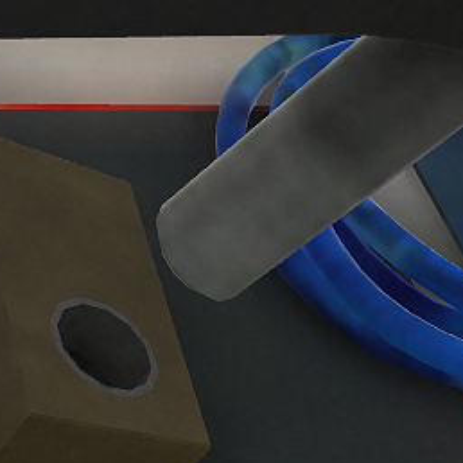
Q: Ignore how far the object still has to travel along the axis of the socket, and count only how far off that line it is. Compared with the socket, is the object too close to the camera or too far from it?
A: Too close
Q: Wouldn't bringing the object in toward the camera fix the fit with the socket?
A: No
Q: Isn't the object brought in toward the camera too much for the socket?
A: Yes
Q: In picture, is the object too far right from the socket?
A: Yes
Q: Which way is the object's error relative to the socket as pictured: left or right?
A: Right
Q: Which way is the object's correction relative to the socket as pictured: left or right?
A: Left
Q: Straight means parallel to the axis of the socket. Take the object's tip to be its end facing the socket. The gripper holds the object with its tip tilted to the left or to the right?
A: The tip is tilted to the left.
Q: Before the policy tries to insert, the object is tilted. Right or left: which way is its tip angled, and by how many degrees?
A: Left, 10 degrees
